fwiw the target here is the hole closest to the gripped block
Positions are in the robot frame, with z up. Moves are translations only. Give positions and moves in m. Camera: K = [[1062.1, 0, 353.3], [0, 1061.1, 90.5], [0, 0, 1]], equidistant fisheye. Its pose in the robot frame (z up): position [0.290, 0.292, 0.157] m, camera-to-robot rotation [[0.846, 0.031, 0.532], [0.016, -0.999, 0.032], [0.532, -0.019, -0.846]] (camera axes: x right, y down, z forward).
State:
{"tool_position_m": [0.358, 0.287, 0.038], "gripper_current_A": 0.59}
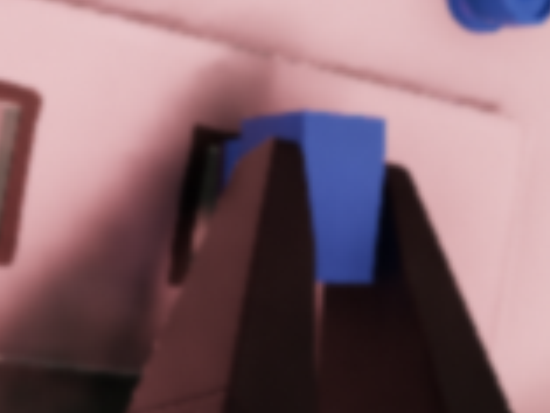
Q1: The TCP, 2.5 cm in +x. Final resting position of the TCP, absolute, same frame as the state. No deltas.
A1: [0.383, 0.287, 0.038]
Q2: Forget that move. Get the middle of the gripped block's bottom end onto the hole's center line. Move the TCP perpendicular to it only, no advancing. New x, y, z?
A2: [0.358, 0.285, 0.038]
